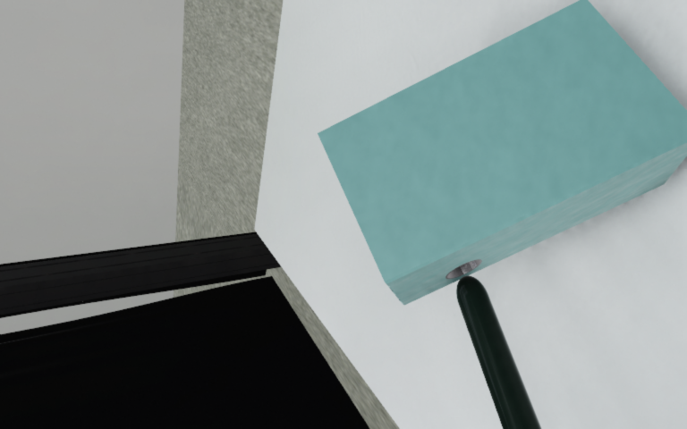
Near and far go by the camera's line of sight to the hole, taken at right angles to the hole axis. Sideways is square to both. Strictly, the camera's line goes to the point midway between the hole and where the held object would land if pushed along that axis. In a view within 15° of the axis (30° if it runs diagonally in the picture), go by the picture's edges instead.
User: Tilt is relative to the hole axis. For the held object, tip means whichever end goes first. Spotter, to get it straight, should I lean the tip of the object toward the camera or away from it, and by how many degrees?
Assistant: Toward the camera, 12°
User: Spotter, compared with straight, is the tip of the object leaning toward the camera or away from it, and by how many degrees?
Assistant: Away from the camera, 12°
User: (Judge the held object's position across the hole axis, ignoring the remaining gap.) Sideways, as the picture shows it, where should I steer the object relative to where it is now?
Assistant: Further right
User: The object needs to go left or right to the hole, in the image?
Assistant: Right
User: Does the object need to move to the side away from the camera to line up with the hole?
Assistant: No
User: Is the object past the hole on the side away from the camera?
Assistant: Yes
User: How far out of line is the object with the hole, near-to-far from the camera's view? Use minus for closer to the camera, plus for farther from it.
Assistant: +5.0 mm
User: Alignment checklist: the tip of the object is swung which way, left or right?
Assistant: right
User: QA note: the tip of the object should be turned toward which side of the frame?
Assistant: Left
